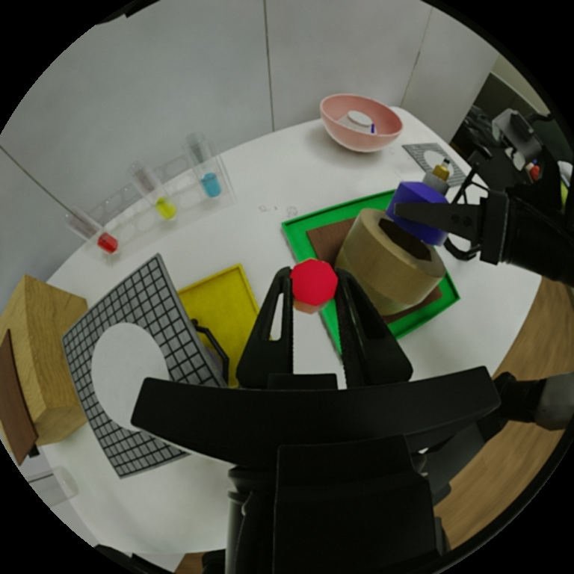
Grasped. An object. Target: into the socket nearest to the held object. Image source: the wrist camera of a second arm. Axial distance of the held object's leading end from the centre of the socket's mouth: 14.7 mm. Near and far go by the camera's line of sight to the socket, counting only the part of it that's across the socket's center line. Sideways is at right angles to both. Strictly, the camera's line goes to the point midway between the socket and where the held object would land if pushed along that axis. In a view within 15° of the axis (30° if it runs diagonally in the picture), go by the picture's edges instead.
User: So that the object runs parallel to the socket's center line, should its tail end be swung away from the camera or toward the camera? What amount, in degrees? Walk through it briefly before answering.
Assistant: If it were straight, the object would be seen about 76° from end-on
It's seen about 78° from end-on
Its tail end leans 78 - 76 = 2° away from the camera, so its leading end points toward the camera
So: toward, 2 degrees
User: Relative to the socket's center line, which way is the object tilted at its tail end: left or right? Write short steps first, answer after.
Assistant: Leading end at (413, 226)
50 mm back along its center line: (435, 183)
If it were straight, that would be at (438, 185)
The difference has a component of 3.5 px left
At about 1.07 px/mm, that's 3.5 / 1.07 = 3.3 mm
Its tail end leans asin(3.3 / 50) = 4° that way, so its leading end points right
So: left
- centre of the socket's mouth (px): (406, 238)
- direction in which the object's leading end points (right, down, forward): [-0.26, 0.72, 0.64]
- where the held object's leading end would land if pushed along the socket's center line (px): (405, 238)
